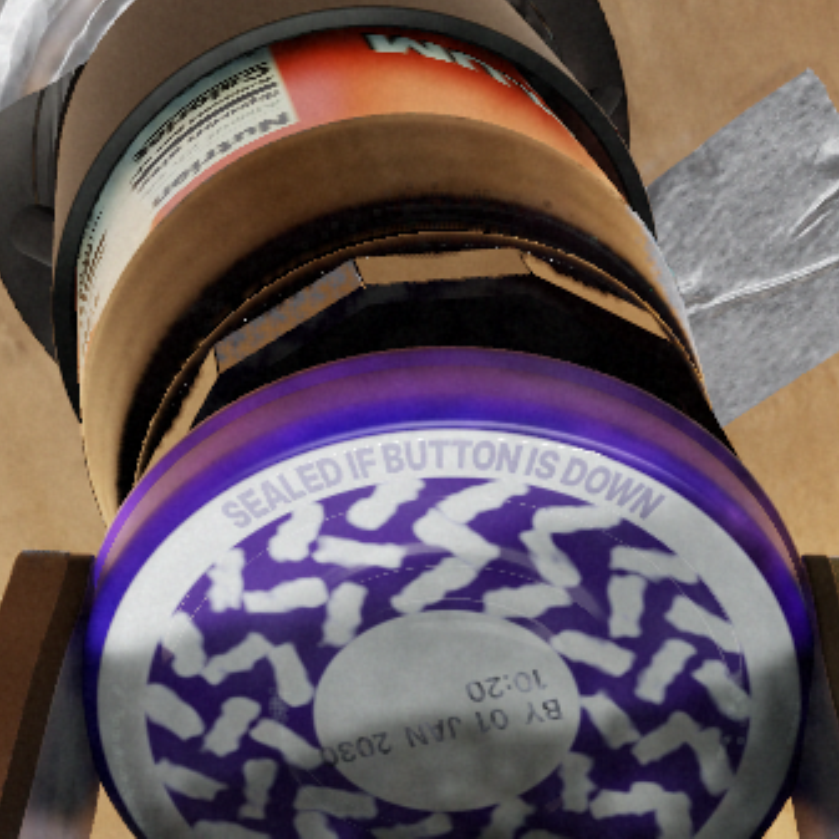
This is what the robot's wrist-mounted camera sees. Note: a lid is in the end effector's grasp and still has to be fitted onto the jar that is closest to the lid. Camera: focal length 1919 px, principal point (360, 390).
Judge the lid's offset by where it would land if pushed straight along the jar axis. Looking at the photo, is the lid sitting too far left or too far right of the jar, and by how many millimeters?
Too far left, 3.4 mm
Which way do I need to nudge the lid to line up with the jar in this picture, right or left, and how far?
Right, 3.4 mm
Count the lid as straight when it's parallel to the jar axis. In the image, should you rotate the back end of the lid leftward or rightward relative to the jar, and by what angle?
Rightward, 11°
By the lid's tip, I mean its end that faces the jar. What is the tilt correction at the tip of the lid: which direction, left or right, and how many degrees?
Left, 11°
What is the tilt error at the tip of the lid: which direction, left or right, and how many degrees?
Right, 11°
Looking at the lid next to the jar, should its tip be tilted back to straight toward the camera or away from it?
Its tip should be tilted back away from the camera.
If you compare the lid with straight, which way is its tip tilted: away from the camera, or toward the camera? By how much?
Toward the camera, 4 degrees
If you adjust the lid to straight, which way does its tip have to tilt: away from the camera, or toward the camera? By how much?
Away from the camera, 4 degrees
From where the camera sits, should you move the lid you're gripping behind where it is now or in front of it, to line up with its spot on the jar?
In front
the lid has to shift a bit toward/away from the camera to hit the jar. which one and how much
toward, 2.4 mm
